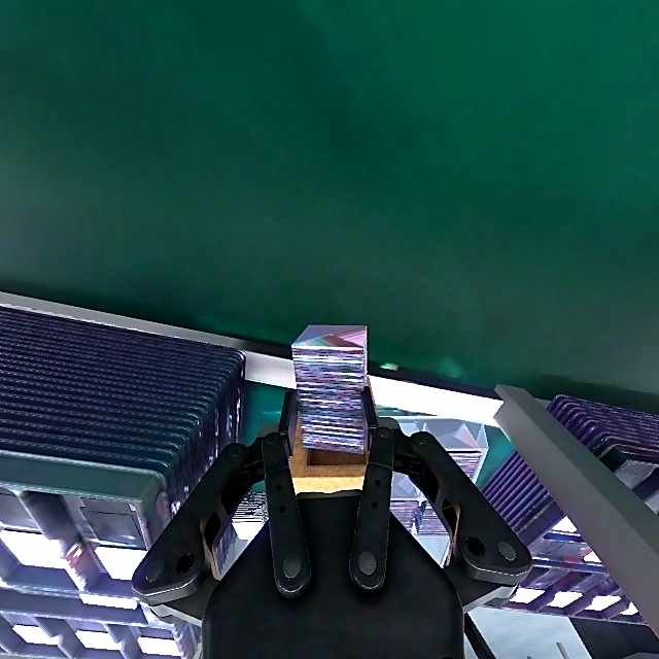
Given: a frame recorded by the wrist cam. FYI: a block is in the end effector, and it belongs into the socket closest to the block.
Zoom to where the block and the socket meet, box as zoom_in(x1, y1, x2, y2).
zoom_in(250, 280, 480, 510)
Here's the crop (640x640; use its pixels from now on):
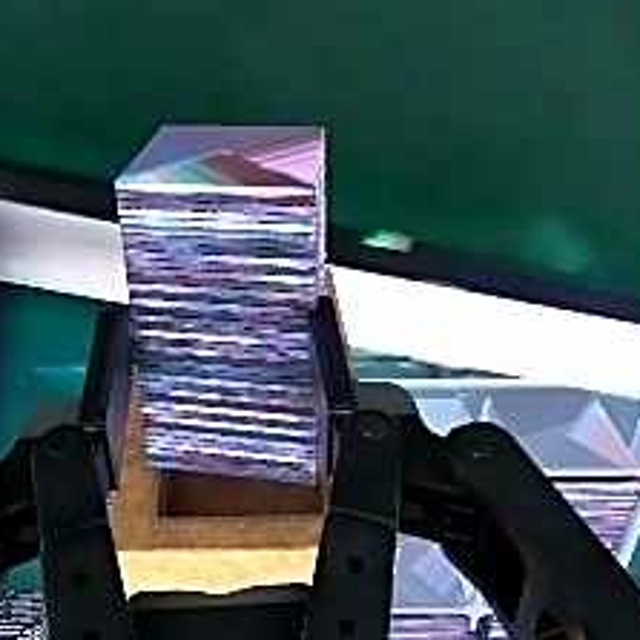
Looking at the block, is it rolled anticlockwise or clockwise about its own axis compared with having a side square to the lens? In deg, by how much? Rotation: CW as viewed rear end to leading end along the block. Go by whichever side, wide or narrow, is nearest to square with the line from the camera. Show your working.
Across its leading end, its midline runs from (166, 410) to (321, 425)
Square to the camera, that would run from (164, 421) to (320, 414)
So it's rolled about 12° clockwise
Final answer: 12° clockwise
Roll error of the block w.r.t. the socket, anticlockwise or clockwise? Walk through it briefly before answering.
Across its leading end, its midline runs from (166, 410) to (321, 425)
Matched to the socket, that would run from (164, 420) to (321, 415)
So it's rolled about 11° clockwise
Final answer: Clockwise
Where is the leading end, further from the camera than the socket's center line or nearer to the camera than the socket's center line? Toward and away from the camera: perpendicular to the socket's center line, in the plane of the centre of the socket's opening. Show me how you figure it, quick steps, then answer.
Leading end at (242, 417), socket at (243, 446)
Gap along the axis ≈ 7.0 mm
Pushed straight in, it lands at (242, 433)
Its miss has a component of 12.5 px further from the camera
Scale that way ≈ 2.72 px/mm
Offset = 12.5 / 2.72 = 4.6 mm
Final answer: Further
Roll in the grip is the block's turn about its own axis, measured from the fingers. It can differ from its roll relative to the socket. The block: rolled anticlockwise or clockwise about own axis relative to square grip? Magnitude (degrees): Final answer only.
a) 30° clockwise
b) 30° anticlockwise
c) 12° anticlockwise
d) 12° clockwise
d
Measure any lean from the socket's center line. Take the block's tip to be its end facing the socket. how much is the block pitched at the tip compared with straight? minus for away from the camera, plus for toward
+7°
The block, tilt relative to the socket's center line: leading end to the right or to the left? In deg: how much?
1° right
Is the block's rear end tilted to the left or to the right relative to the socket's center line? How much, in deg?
1° left
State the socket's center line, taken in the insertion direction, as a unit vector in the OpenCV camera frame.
[0.03, 0.90, 0.44]
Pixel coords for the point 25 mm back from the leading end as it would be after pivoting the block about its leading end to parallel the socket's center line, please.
(240, 357)
